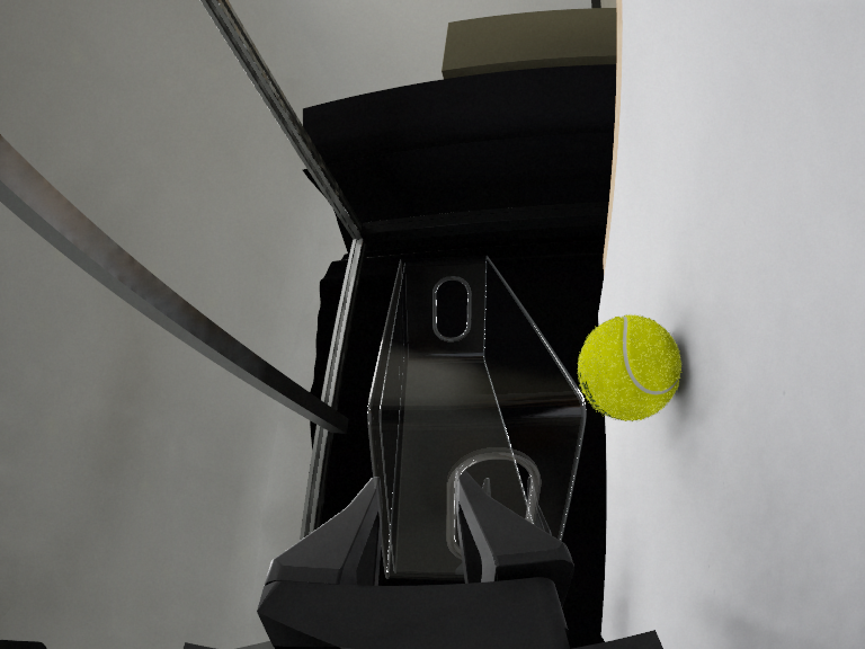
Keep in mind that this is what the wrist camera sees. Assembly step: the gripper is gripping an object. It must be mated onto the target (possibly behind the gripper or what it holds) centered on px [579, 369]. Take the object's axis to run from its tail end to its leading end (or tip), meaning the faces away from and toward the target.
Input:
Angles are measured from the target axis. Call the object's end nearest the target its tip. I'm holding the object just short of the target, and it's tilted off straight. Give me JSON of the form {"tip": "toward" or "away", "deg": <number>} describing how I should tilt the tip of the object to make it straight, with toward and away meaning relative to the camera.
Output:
{"tip": "toward", "deg": 16}

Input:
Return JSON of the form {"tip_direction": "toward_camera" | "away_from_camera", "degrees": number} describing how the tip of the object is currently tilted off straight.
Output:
{"tip_direction": "away_from_camera", "degrees": 16}

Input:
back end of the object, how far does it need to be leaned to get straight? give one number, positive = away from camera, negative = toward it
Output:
+16°
